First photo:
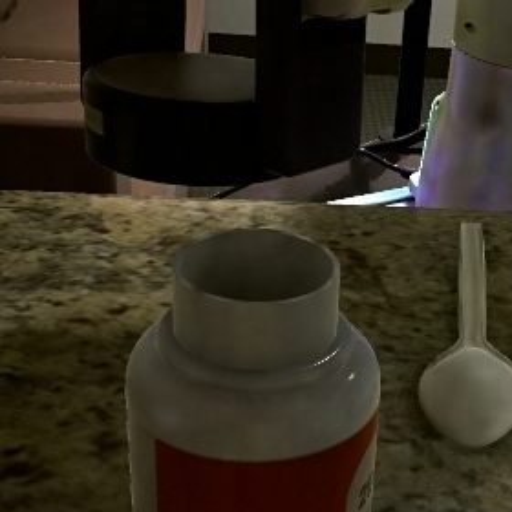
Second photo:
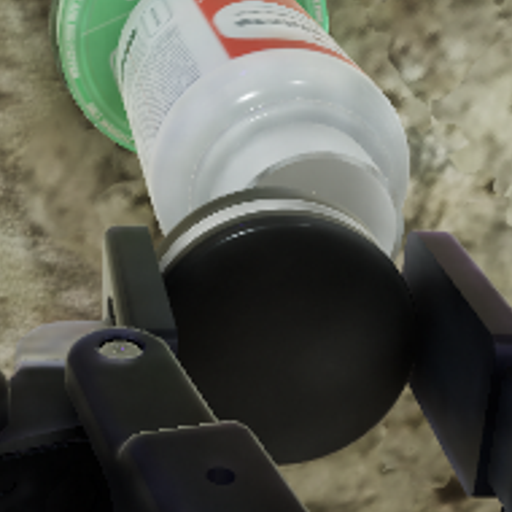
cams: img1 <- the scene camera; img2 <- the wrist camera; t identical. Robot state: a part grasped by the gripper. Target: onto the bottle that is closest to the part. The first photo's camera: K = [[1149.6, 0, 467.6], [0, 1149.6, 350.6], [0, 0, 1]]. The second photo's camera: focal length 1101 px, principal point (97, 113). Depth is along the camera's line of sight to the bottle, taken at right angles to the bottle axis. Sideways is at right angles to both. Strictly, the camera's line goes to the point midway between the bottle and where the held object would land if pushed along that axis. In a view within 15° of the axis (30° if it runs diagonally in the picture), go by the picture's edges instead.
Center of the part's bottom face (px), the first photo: (199, 152)
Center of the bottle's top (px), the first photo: (256, 264)
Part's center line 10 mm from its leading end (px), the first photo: (199, 99)
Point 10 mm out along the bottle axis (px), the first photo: (257, 216)
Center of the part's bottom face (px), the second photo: (265, 305)
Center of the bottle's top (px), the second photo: (313, 236)
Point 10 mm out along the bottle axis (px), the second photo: (329, 264)
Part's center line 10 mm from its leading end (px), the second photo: (277, 335)
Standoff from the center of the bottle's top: 19.3 mm
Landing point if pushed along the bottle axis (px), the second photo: (241, 248)
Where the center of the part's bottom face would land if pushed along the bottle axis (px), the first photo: (200, 246)
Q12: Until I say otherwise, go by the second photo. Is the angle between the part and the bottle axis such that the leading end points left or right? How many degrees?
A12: Right, 1°
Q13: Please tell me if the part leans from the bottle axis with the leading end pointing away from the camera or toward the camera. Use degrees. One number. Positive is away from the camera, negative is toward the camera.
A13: +5
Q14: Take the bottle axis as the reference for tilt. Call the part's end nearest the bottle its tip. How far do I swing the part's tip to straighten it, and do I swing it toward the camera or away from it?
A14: 5°, toward the camera
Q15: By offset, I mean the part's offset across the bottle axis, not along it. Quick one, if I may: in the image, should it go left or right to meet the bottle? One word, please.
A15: right
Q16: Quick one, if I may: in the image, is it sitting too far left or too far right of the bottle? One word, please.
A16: left
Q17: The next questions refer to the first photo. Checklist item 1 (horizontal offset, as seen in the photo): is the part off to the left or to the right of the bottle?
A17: Left
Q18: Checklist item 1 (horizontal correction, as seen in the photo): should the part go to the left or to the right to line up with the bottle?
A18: Right
